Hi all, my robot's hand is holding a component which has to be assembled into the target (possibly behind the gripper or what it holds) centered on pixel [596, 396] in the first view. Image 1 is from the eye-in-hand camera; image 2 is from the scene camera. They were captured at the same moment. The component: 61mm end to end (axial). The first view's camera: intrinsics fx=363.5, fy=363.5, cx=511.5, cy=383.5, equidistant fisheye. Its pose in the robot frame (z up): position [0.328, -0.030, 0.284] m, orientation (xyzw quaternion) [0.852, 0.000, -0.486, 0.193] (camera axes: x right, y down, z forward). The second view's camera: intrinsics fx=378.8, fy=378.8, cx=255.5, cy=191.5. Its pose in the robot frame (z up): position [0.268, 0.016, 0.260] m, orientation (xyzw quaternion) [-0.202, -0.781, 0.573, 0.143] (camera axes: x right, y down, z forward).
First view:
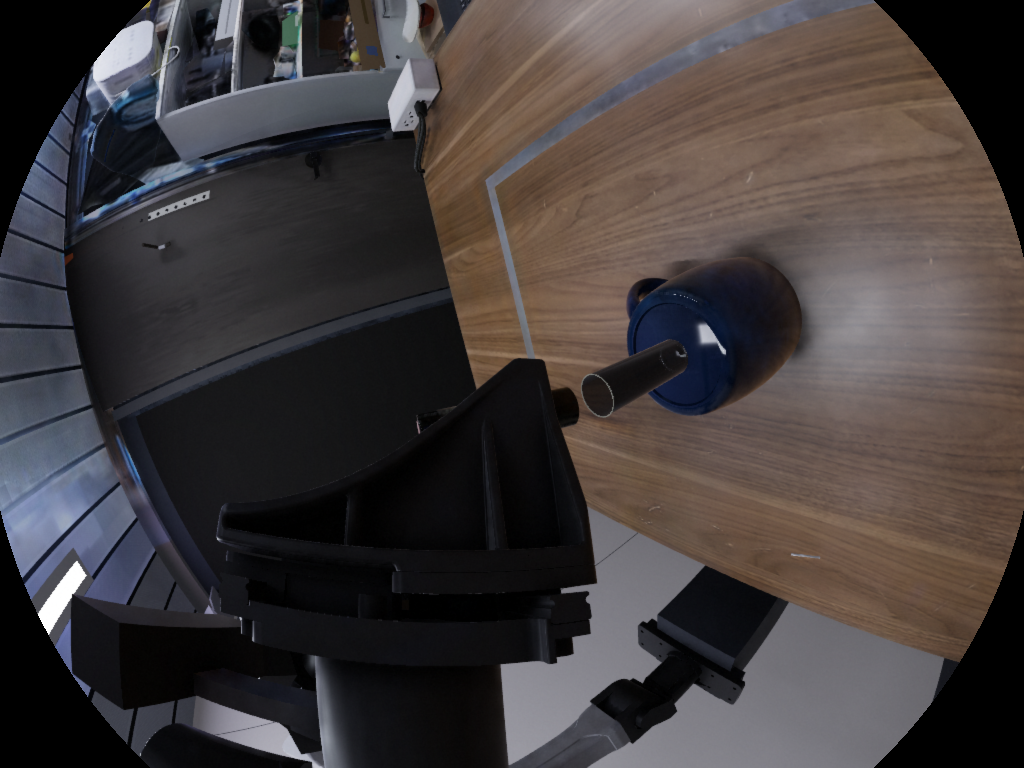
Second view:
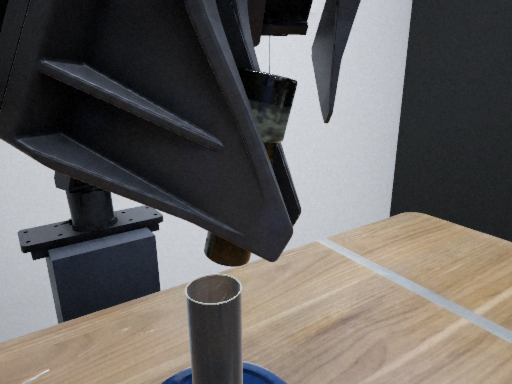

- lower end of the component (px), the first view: x=570, y=405
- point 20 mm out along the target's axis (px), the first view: x=559, y=414
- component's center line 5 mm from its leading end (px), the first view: x=559, y=408
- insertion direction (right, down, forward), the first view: [0.83, -0.33, 0.45]
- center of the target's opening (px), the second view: x=213, y=287
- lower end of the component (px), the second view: x=226, y=255
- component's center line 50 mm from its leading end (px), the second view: x=259, y=108
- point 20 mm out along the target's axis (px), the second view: x=211, y=232
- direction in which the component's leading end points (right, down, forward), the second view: [-0.22, 0.93, 0.29]
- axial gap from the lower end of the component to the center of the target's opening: 0.95 cm
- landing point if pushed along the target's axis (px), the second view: x=227, y=279
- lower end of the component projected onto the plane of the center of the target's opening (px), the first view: x=586, y=397

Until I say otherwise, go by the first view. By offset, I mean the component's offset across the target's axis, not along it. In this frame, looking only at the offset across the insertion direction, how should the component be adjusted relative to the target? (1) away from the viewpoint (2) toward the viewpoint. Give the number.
2

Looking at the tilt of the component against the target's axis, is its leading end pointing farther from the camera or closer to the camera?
closer

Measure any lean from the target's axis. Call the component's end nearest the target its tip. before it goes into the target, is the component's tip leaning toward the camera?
yes

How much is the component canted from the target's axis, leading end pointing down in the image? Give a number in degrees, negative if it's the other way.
11.0

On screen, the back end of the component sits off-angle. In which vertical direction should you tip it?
Down
